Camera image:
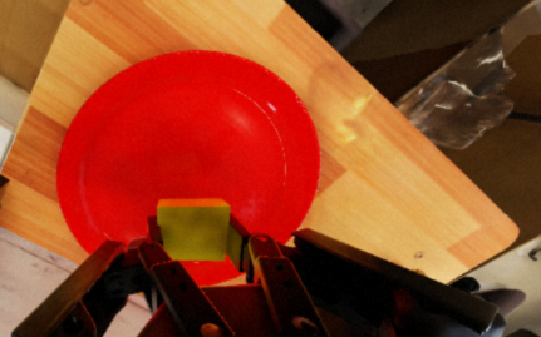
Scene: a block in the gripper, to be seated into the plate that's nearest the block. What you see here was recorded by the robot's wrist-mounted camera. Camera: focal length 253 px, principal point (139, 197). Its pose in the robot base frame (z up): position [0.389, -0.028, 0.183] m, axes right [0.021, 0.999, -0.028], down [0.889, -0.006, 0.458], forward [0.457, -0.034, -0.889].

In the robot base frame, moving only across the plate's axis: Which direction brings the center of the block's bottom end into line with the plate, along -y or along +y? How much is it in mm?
-y, 3 mm
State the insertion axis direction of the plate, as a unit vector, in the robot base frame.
[0.00, 0.00, -1.00]
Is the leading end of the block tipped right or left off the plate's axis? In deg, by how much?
right, 5.3°
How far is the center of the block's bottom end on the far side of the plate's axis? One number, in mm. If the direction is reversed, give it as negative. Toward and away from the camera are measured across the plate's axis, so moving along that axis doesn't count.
14
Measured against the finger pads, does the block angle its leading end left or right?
right
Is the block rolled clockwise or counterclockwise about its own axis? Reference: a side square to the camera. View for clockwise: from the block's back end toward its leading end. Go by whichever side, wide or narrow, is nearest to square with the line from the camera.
clockwise
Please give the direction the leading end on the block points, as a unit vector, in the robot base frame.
[-0.02, 0.09, -1.00]
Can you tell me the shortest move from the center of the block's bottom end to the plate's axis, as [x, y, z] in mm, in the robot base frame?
[-13.7, -3.1, 0.0]
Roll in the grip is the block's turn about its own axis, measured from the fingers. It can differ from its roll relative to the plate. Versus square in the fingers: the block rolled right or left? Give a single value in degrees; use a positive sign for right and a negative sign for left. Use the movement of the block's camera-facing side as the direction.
-0.6
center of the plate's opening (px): (184, 197)
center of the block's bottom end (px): (189, 222)
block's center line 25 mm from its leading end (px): (191, 245)
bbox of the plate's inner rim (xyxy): [59, 55, 316, 287]
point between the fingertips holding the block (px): (187, 225)
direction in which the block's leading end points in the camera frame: [0.12, -0.47, 0.87]
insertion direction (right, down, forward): [0.03, -0.46, 0.89]
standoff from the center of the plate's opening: 12 mm
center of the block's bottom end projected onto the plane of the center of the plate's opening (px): (187, 214)
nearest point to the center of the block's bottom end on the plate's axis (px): (186, 205)
